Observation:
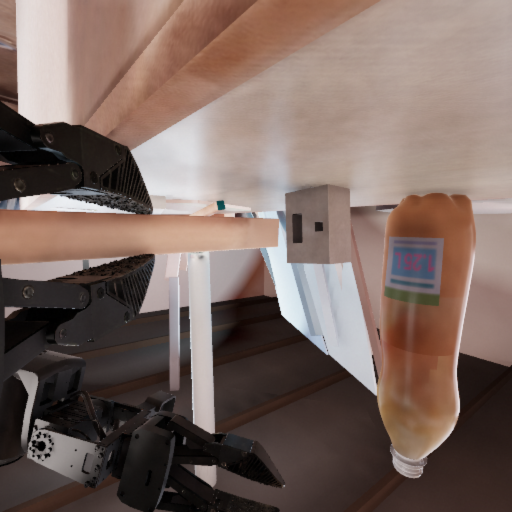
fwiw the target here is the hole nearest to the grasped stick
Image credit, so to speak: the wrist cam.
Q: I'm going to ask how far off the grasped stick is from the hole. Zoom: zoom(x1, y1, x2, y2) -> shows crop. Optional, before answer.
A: zoom(140, 160, 330, 350)
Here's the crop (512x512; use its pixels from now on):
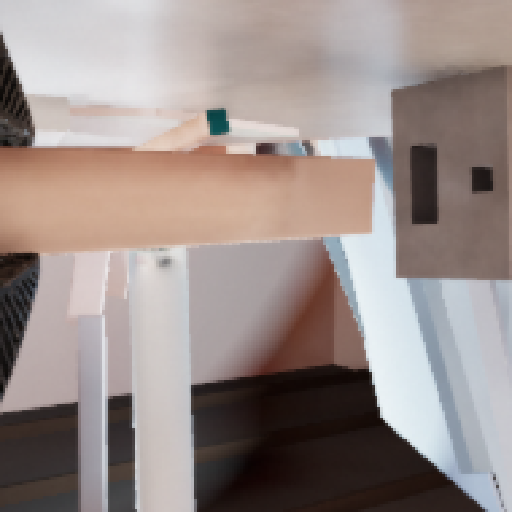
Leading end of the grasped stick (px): [363, 195]
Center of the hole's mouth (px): [423, 184]
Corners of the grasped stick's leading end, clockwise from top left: [354, 157], [375, 158], [372, 234], [351, 232]
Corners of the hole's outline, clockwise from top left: [409, 146], [436, 142], [438, 223], [412, 224]
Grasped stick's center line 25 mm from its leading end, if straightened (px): [309, 195]
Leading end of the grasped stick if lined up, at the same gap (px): [362, 182]
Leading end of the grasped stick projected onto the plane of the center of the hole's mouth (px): [424, 196]
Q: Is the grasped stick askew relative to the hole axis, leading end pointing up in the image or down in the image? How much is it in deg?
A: 1° up
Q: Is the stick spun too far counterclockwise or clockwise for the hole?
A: Clockwise
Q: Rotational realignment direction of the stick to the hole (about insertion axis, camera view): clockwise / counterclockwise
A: counterclockwise
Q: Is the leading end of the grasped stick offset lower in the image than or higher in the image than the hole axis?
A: Lower
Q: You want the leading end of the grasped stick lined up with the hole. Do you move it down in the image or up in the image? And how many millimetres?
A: 5 mm up
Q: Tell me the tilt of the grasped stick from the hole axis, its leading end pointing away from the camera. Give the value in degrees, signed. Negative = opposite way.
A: 5
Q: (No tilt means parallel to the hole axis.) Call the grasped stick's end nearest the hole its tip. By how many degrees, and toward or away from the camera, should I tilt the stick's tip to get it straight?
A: 5 degrees, toward the camera.
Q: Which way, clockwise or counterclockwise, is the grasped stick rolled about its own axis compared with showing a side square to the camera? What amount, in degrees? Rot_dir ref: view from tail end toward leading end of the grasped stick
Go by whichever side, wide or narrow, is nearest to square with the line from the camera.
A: 4° clockwise
